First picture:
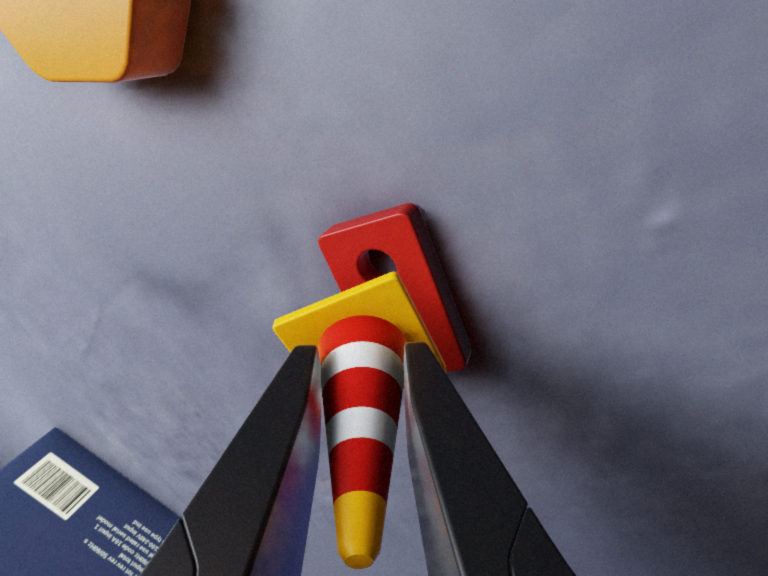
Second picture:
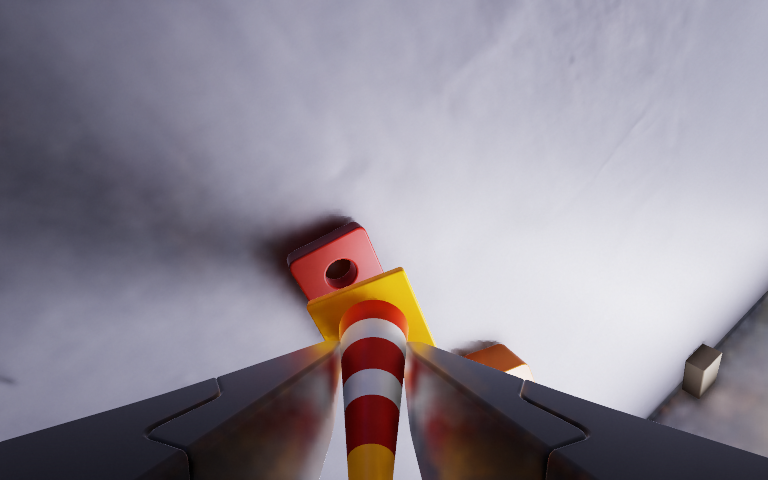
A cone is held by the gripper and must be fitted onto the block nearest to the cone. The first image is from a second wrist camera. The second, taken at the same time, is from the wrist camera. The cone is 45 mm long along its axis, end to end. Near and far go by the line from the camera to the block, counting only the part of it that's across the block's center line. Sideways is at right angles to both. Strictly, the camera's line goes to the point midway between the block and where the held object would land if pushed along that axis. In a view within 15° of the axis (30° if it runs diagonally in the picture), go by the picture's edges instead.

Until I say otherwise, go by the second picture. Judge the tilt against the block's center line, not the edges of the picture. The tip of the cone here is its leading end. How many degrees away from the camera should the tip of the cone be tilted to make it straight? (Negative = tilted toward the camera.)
-12°

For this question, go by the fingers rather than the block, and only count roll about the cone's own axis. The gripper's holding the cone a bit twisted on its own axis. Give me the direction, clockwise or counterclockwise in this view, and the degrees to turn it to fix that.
Clockwise, 24°

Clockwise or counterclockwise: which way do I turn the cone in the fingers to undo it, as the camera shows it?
clockwise

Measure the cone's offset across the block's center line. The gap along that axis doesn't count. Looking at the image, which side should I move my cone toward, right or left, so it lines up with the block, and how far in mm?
Left, 0.7 mm

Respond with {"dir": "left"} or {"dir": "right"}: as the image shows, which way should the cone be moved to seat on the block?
{"dir": "left"}

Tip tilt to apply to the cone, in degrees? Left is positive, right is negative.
+19°

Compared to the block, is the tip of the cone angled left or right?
Right.
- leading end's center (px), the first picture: [363, 343]
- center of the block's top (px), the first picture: [391, 304]
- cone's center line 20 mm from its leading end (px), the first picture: [361, 416]
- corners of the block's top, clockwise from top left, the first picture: [312, 238], [405, 210], [469, 369], [381, 377]
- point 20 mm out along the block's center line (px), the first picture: [358, 355]
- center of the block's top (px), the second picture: [354, 297]
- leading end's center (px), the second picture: [374, 324]
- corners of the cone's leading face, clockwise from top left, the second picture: [306, 301], [402, 264], [436, 345], [349, 376]
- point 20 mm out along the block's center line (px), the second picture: [377, 333]
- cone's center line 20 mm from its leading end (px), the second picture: [372, 379]
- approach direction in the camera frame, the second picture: [-0.40, -0.32, 0.86]
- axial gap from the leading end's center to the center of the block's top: 0.0160 m
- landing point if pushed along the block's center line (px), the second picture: [356, 296]
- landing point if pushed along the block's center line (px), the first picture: [389, 304]

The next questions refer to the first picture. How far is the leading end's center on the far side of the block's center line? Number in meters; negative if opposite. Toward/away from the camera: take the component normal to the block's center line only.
0.0005

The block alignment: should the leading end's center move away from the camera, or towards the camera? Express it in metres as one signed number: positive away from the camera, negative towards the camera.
-0.0005
